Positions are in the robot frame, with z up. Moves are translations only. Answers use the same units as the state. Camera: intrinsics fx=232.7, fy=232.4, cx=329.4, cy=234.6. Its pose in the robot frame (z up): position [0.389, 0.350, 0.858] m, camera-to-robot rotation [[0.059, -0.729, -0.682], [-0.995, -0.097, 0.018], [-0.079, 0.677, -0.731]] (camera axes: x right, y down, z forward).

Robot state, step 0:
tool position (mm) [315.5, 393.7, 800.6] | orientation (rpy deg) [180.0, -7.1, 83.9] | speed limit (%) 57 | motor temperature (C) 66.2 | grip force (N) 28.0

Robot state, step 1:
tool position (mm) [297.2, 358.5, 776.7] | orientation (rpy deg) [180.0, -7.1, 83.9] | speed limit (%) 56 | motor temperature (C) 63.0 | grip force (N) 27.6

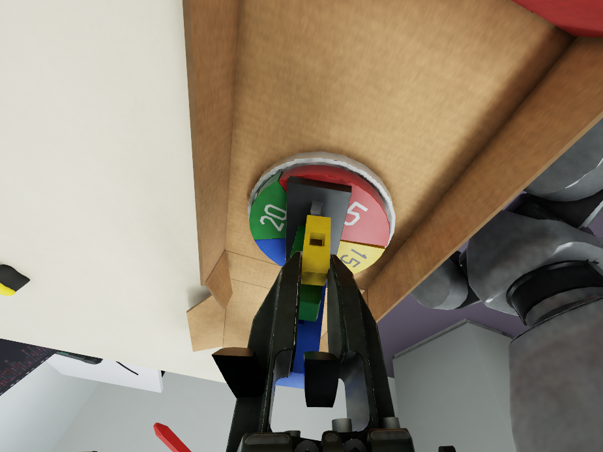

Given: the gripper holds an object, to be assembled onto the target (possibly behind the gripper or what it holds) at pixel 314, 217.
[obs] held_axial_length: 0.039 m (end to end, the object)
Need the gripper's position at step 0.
[315.5, 393.7, 800.6]
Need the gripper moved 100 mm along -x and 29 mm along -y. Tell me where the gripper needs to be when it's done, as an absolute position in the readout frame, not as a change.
[197.2, 329.5, 776.7]
